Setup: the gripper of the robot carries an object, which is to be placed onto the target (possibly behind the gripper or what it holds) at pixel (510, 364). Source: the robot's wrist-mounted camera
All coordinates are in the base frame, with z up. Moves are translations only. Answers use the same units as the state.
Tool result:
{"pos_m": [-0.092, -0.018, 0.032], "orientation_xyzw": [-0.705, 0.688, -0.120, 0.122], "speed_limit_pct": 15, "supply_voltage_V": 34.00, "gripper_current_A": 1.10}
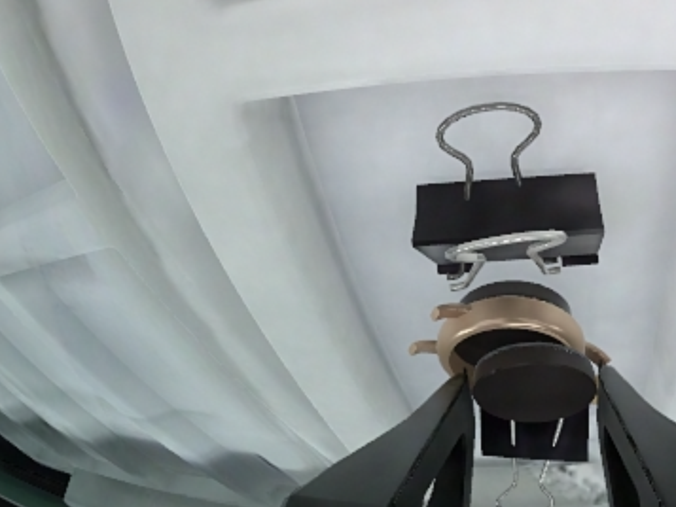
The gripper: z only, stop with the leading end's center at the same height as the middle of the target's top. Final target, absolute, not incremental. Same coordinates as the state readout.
[-0.092, -0.018, 0.031]
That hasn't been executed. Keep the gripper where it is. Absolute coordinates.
[-0.092, -0.018, 0.032]
